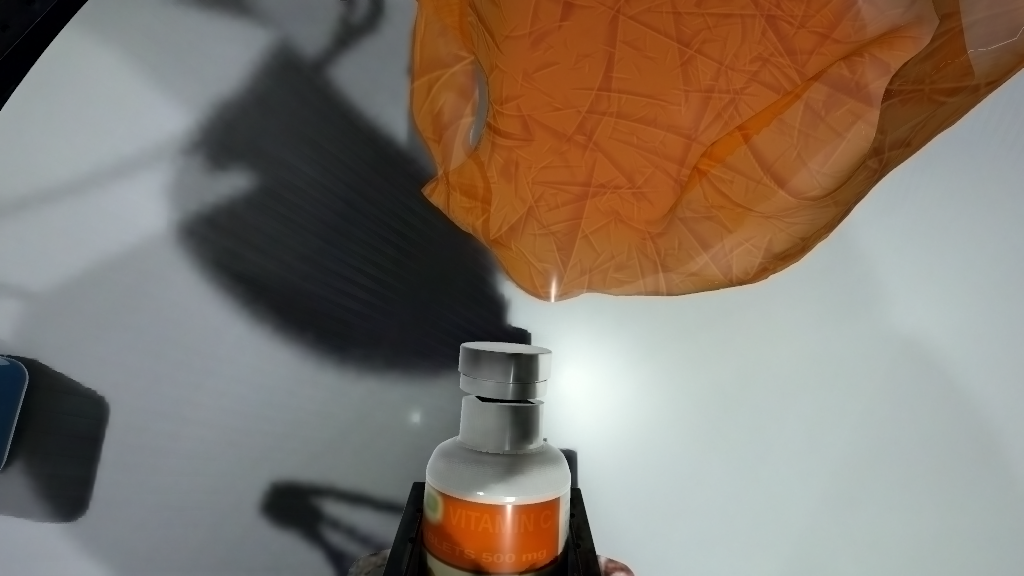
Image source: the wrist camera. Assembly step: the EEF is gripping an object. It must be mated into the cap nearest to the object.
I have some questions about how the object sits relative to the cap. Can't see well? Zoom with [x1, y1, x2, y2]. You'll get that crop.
[340, 306, 610, 576]
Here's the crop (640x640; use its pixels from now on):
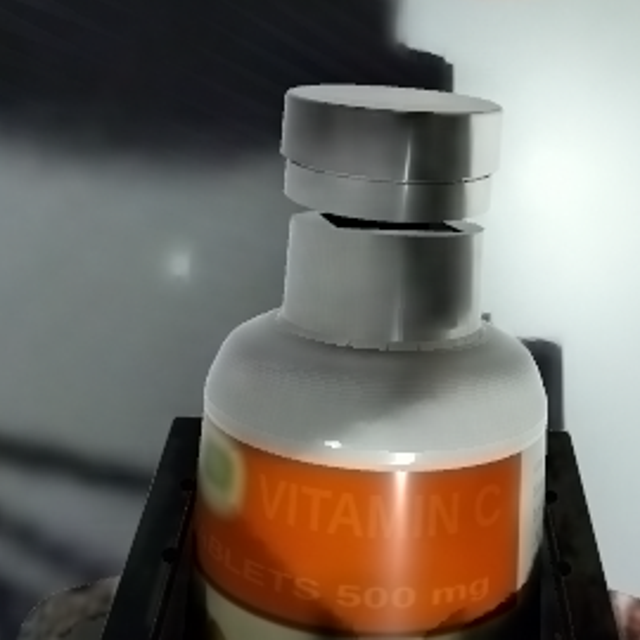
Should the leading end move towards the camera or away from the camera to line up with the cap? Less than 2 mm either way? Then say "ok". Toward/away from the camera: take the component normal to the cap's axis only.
Away
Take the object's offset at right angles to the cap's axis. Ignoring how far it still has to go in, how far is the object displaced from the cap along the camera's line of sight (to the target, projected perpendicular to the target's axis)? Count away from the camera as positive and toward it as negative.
-8.2 mm
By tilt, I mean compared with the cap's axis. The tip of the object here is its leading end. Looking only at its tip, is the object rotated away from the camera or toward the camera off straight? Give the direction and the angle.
Away from the camera, 8°
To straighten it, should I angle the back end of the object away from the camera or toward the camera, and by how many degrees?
Away from the camera, 8 degrees
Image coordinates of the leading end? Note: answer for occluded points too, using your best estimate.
(387, 221)
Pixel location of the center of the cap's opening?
(387, 194)
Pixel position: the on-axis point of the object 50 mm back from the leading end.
(366, 553)
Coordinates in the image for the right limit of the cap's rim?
(486, 202)
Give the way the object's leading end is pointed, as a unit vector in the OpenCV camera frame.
[0.06, -0.98, 0.20]
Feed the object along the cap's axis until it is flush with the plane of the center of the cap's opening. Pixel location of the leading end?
(389, 205)
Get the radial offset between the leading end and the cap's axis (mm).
8.3 mm
